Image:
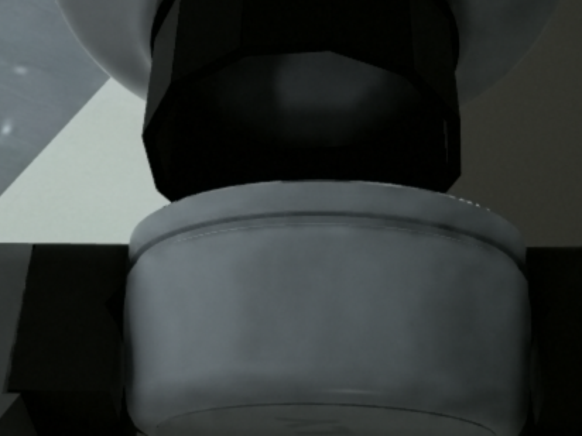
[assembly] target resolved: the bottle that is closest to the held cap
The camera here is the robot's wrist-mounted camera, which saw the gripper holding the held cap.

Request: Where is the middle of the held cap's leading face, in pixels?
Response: [325, 248]

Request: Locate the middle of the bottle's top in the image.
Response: [302, 155]

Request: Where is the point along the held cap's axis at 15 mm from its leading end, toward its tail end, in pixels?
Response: [325, 398]

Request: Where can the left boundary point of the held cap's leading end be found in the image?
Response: [130, 245]

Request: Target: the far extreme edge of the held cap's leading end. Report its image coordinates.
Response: [324, 302]

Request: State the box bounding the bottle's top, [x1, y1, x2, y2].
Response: [145, 42, 460, 250]

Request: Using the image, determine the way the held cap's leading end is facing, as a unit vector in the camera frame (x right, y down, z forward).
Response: [0.03, -0.88, 0.47]

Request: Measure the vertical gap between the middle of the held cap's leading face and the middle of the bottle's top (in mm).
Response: 10.3 mm

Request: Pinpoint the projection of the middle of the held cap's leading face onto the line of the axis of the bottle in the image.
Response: [301, 232]

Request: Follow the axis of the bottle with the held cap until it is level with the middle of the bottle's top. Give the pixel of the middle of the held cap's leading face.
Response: [325, 171]

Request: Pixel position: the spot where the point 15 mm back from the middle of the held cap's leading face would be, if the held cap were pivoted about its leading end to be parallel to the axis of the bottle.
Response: [326, 378]

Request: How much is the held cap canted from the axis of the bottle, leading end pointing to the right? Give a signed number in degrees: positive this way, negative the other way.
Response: 0

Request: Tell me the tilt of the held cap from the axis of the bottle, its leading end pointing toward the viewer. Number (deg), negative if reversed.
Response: 19

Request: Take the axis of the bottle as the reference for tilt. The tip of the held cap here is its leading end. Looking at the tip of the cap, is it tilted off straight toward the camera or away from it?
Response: Toward

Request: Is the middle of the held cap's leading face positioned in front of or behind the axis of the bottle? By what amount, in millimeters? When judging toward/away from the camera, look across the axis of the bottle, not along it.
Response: behind, 2.7 mm

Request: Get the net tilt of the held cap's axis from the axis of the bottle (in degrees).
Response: 19°
